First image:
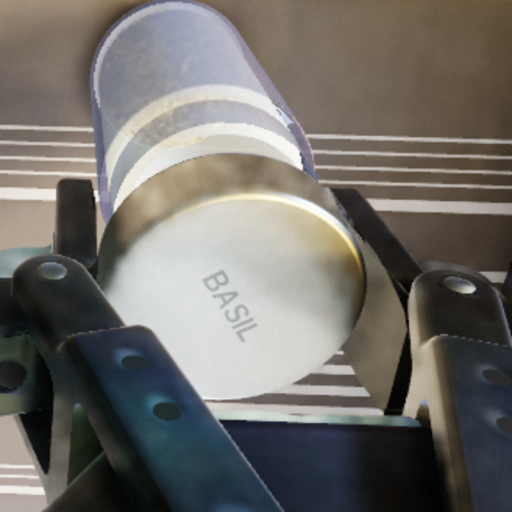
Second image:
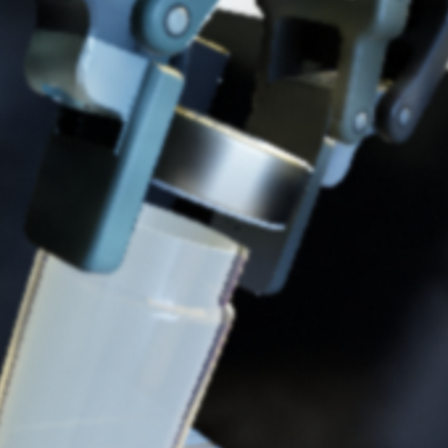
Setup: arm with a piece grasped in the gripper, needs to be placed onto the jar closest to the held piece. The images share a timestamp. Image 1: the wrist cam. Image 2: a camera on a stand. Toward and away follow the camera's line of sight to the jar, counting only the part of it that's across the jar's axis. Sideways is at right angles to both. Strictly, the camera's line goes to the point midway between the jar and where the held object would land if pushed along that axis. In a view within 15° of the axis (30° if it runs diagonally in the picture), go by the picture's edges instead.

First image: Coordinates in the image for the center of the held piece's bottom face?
[219, 260]
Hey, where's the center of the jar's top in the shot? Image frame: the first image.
[207, 192]
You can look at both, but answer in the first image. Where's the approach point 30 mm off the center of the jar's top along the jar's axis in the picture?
[232, 269]
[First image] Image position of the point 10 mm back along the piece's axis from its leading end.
[228, 293]
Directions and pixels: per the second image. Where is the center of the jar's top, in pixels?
[140, 271]
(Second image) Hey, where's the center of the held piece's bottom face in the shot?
[184, 182]
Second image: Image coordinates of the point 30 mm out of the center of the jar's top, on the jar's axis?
[189, 138]
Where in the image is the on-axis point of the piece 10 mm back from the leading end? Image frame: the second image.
[204, 137]
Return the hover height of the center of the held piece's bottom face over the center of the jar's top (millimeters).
21.3
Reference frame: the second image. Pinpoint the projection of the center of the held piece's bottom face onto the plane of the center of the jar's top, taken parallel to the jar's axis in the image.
[149, 277]
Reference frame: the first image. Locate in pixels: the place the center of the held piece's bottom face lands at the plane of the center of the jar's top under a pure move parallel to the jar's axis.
[202, 207]
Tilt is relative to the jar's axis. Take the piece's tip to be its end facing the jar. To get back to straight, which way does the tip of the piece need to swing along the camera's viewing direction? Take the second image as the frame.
Toward the camera
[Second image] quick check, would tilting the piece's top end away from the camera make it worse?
no
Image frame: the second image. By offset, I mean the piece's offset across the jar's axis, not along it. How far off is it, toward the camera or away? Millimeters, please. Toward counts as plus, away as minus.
+2.7 mm
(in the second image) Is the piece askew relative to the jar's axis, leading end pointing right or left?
left
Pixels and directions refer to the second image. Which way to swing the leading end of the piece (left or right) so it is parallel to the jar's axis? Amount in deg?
3.3° right
